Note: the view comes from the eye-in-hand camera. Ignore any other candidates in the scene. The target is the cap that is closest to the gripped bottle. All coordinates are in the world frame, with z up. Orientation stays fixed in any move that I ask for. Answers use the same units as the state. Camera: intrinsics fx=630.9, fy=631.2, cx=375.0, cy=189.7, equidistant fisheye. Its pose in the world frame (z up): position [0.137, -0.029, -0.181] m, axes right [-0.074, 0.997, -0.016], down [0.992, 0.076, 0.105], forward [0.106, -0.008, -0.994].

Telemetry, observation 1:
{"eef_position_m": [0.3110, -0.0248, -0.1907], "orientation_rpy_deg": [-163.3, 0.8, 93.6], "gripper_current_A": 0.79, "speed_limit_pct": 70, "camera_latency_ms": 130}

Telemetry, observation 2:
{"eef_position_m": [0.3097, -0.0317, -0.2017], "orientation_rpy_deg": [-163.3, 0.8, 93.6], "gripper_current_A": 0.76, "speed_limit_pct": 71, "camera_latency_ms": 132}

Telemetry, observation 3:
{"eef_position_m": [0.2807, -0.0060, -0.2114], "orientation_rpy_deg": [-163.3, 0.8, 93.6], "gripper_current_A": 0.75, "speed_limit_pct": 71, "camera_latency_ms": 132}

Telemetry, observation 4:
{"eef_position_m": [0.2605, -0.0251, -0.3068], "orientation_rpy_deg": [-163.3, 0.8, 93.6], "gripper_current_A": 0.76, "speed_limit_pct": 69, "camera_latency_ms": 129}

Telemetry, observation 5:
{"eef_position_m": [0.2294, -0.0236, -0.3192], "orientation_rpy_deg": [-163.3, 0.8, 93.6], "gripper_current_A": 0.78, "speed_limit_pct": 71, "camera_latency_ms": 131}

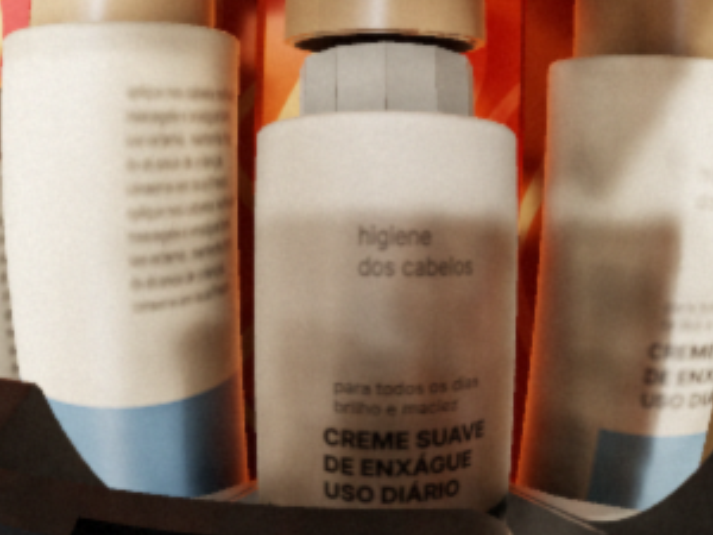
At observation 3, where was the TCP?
[0.2807, -0.0060, -0.2114]
